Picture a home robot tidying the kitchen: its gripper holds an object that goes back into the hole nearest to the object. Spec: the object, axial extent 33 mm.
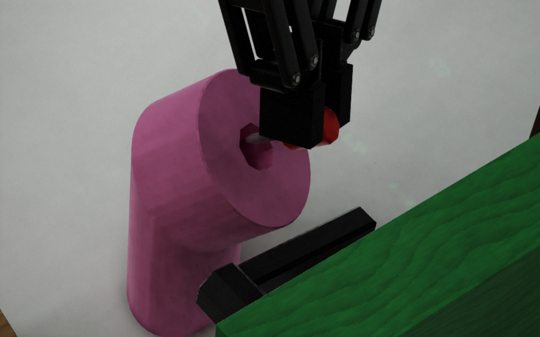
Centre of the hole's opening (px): [256, 147]
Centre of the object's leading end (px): [246, 140]
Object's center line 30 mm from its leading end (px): [322, 126]
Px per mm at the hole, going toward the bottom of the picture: 3.1
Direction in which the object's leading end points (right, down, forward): [-0.79, 0.13, 0.60]
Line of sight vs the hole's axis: 52 degrees
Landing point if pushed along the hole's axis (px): [238, 143]
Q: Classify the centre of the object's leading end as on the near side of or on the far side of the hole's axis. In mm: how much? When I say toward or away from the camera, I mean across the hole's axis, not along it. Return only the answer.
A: Near side, 7.9 mm
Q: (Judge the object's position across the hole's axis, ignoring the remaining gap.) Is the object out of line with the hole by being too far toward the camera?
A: Yes
